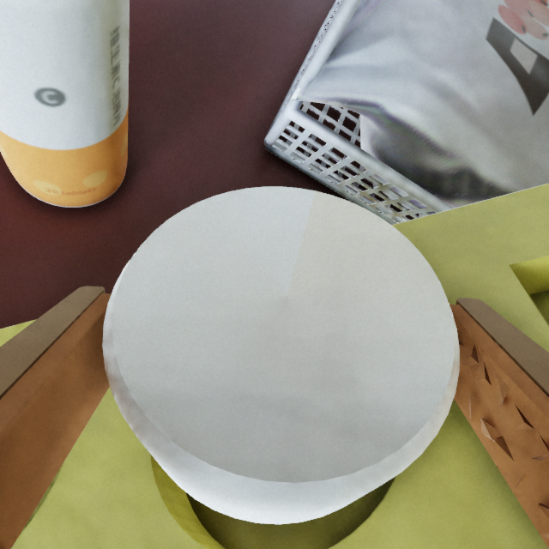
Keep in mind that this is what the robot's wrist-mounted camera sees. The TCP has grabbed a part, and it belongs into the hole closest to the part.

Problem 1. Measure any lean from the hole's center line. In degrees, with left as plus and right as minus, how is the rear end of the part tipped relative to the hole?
-21°
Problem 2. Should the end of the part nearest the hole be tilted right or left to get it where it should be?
right
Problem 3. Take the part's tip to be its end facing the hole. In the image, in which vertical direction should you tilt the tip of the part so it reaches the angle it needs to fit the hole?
Down
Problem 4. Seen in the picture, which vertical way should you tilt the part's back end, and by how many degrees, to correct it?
Up, 3°
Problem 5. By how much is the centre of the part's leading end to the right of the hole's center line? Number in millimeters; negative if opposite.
5
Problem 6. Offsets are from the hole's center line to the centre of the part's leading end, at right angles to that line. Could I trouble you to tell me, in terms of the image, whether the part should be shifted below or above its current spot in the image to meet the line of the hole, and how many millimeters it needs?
Below, 2 mm
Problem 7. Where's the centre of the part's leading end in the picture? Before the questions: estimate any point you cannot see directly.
(275, 364)
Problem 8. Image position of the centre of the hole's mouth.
(269, 399)
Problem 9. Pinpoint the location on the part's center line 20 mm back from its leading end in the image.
(285, 308)
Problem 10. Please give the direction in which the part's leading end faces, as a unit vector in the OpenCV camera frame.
[-0.07, 0.60, 0.79]
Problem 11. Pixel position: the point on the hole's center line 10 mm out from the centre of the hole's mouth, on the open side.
(254, 380)
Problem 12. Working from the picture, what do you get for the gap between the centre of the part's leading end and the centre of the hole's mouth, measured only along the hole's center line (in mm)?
12 mm
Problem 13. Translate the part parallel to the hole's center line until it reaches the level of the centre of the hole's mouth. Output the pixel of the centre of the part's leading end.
(291, 390)
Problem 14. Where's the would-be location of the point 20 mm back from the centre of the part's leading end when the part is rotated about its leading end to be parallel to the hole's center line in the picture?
(237, 305)
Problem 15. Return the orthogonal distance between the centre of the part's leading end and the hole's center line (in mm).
5 mm
